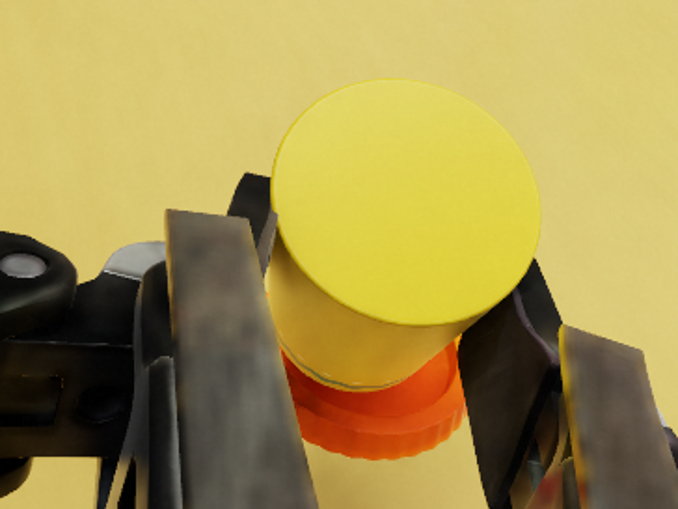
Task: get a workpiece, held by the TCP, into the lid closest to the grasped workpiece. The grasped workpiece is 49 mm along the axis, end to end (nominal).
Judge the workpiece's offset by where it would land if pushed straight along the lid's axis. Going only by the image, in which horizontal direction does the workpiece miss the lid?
Leftward
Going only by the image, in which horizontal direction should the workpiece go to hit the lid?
Rightward
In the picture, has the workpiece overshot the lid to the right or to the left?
It has overshot to the left.
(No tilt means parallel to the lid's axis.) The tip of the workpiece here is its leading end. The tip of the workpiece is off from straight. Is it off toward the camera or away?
away
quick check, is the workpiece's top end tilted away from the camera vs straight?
no
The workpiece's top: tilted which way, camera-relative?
Toward the camera.
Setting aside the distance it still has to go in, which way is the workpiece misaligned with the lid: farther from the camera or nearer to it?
Nearer
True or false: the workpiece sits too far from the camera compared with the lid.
False
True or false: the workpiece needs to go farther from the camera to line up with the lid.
True
